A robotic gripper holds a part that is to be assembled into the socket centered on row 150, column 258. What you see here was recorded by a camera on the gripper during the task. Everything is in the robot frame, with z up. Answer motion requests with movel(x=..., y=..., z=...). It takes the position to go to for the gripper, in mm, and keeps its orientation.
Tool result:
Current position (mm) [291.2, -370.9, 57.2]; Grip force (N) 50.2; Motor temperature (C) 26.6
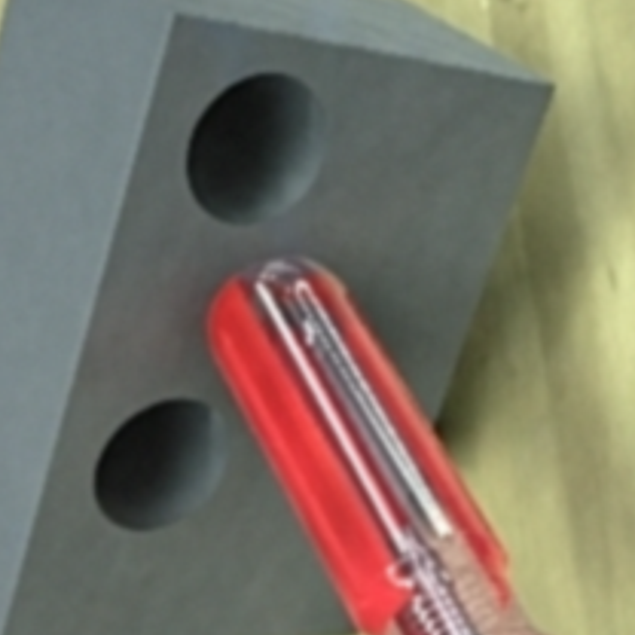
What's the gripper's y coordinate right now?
-370.9
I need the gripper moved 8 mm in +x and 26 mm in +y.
movel(x=299.2, y=-344.9, z=57.2)
